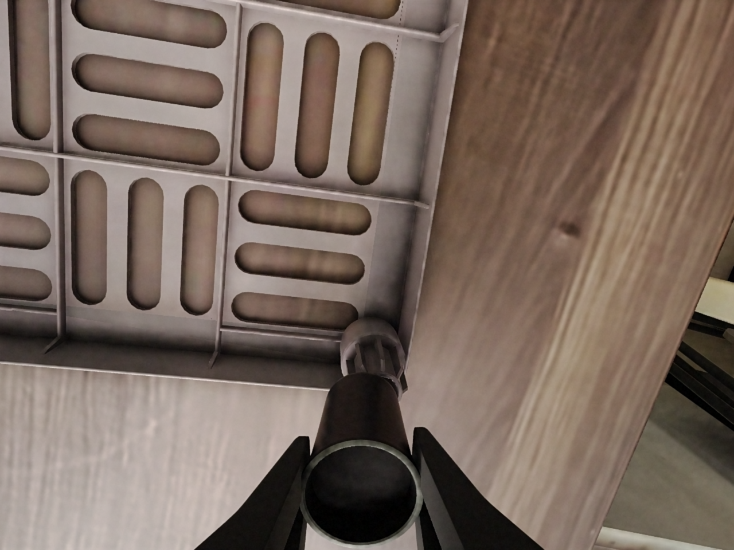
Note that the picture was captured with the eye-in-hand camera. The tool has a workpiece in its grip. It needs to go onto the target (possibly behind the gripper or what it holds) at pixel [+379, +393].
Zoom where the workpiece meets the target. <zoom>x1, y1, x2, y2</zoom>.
<zoom>240, 310, 470, 540</zoom>
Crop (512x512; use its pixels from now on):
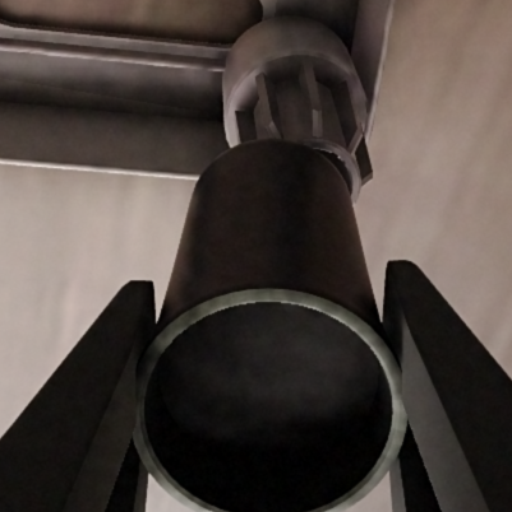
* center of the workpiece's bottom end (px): [271, 208]
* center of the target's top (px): [310, 186]
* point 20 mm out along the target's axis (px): [329, 266]
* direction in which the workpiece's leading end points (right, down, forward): [0.00, -0.21, 0.98]
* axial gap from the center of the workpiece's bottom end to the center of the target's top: 1.4 mm
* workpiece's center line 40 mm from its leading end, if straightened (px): [300, 416]
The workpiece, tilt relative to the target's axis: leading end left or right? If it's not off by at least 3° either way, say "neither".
right
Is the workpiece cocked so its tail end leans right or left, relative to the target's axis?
left
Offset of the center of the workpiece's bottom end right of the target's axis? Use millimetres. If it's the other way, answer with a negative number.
-6.1
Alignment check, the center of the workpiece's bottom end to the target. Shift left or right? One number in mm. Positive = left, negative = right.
-6.1
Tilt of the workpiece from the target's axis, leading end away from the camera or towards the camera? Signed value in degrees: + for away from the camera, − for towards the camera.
1
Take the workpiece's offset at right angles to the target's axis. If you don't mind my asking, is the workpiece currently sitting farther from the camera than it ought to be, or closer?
farther
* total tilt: 5°
